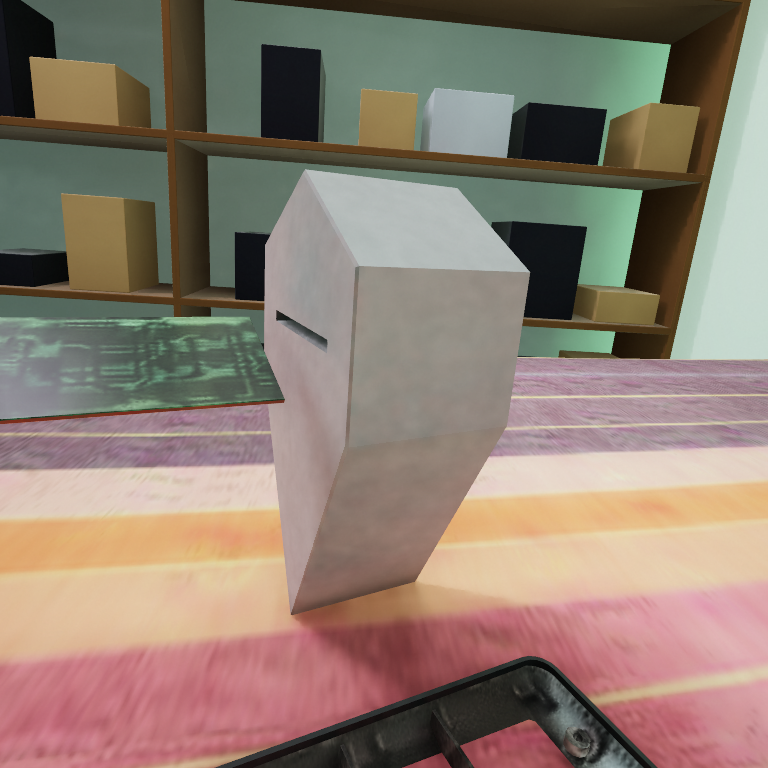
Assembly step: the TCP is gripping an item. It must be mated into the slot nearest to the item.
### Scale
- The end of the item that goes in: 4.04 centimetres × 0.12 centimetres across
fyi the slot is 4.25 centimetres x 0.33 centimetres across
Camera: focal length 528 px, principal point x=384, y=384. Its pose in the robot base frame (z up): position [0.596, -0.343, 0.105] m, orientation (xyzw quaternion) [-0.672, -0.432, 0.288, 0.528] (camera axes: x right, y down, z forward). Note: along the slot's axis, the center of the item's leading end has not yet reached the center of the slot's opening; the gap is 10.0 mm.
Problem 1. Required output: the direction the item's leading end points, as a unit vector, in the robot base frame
[0.03, 1.00, 0.00]

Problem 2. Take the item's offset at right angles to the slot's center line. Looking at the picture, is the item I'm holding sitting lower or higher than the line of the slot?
lower

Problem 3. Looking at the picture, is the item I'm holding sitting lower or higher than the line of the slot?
lower

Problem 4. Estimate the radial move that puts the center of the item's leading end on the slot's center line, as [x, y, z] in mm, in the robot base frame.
[-3.4, 0.0, 6.1]

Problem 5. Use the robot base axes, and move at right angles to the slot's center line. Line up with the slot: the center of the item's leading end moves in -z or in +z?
+z

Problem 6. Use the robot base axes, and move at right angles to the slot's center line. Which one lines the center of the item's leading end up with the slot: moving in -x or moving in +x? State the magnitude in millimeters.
3.4 mm -x

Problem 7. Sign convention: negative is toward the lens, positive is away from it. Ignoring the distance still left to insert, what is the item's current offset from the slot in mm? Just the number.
-2.0

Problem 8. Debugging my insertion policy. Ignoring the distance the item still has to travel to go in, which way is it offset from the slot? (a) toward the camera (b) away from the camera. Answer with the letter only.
a

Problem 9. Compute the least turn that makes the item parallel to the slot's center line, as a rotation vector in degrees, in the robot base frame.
[0, 0, 2]

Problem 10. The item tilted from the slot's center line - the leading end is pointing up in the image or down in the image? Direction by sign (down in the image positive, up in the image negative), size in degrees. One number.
0

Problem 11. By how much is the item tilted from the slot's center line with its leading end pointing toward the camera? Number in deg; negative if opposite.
+2

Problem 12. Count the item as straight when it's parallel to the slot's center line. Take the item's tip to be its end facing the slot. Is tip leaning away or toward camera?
toward

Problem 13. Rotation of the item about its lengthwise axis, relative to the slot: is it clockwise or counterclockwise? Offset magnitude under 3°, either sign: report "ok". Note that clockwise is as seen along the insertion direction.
Clockwise
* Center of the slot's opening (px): x=298, y=328
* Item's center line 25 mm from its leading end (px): x=162, y=359
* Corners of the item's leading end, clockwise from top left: x=249, y=316, x=285, y=399, x=285, y=403, x=249, y=320
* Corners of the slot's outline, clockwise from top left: x=276, y=309, x=327, y=339, x=327, y=353, x=276, y=320
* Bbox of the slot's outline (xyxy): [276, 309, 327, 353]
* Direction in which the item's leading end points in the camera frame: [0.90, -0.06, 0.44]
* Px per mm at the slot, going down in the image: 3.7
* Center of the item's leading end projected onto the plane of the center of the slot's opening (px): x=302, y=353
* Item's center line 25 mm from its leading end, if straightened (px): x=162, y=360
